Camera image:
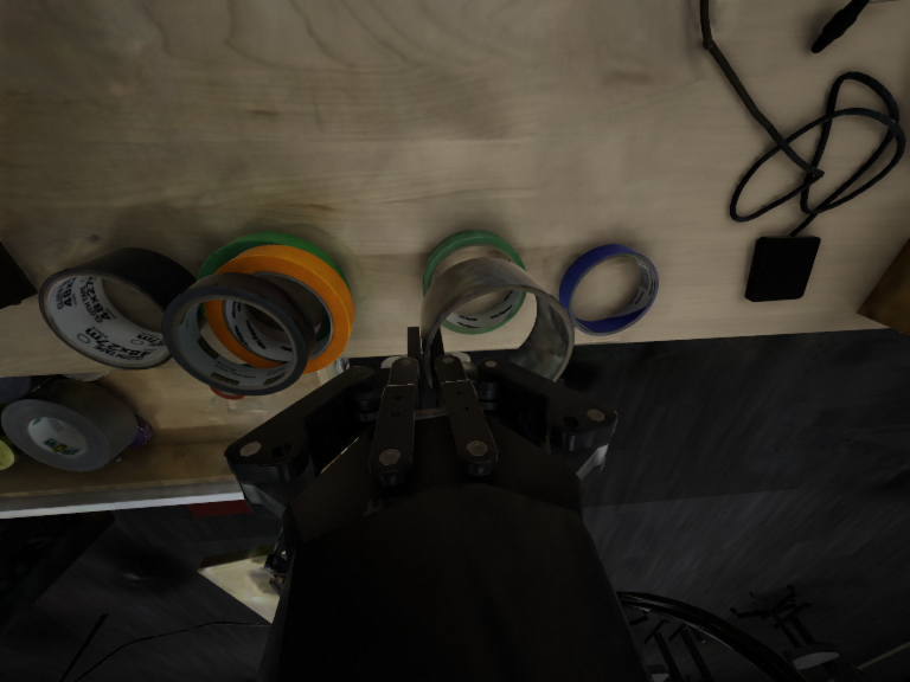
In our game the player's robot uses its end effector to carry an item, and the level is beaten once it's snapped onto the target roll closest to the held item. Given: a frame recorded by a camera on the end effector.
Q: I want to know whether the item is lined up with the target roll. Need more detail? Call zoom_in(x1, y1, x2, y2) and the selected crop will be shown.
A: zoom_in(390, 140, 670, 420)
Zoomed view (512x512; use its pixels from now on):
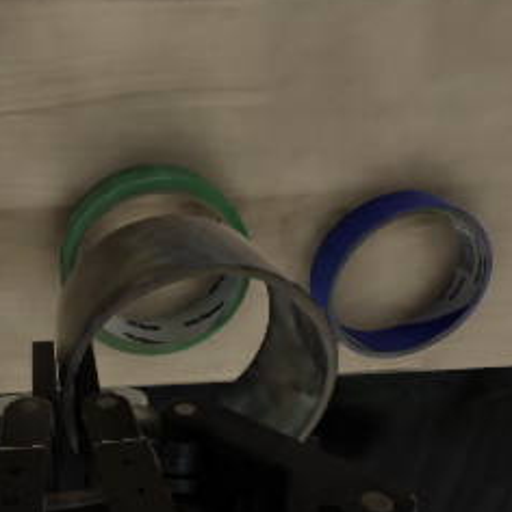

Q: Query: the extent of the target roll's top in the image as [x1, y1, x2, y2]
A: [60, 177, 251, 356]

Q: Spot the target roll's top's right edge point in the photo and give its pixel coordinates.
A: (251, 242)

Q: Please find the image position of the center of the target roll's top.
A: (157, 274)

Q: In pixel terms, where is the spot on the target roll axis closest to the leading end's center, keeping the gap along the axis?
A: (185, 355)

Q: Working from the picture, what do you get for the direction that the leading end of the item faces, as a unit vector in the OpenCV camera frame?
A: [-0.14, -0.49, 0.86]

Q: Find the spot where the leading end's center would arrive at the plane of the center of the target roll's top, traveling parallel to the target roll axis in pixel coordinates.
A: (141, 248)

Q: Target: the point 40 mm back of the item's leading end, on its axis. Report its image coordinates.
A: (193, 381)

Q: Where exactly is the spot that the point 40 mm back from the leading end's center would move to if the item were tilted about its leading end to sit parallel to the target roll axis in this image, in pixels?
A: (185, 386)

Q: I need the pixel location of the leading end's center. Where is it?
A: (165, 324)

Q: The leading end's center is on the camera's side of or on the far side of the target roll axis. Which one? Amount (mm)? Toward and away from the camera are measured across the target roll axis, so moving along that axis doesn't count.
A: Camera's side, 15.5 mm

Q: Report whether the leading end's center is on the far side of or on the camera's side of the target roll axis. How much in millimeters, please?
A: Camera's side, 15.5 mm

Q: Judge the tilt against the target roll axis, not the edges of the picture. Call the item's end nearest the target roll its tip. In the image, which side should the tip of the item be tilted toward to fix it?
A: Right
